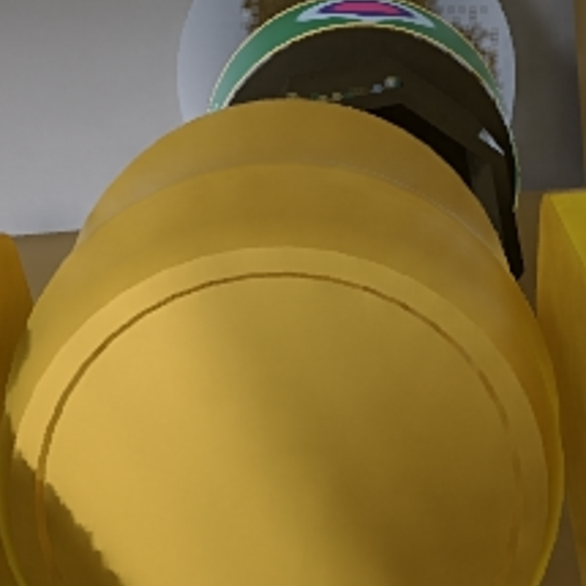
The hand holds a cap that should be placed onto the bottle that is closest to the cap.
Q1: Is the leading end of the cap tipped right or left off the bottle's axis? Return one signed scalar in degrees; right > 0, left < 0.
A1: -0.4
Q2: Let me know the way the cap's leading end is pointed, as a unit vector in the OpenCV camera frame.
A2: [-0.05, -0.25, 0.97]
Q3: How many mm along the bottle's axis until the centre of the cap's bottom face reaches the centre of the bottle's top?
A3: Unclear when looking along the axis: probably 14 to 29 mm. A side view would settle it.
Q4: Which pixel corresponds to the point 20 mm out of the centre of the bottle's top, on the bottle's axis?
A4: (379, 294)
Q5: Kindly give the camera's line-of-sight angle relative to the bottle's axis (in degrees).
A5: 12.1°
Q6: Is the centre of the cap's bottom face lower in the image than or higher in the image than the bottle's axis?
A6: Lower
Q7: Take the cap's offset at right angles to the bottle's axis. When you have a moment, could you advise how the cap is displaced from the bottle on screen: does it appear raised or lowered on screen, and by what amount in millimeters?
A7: Lowered, 1.4 mm
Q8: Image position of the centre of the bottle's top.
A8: (371, 240)
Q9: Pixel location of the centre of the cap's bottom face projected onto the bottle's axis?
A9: (379, 295)
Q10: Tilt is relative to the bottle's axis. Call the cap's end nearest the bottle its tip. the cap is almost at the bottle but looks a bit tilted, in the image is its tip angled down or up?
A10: its tip is angled up.
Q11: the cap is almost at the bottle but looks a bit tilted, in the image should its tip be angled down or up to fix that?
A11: its tip should be angled down.
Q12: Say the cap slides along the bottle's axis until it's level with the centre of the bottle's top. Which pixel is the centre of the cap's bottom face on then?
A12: (295, 256)
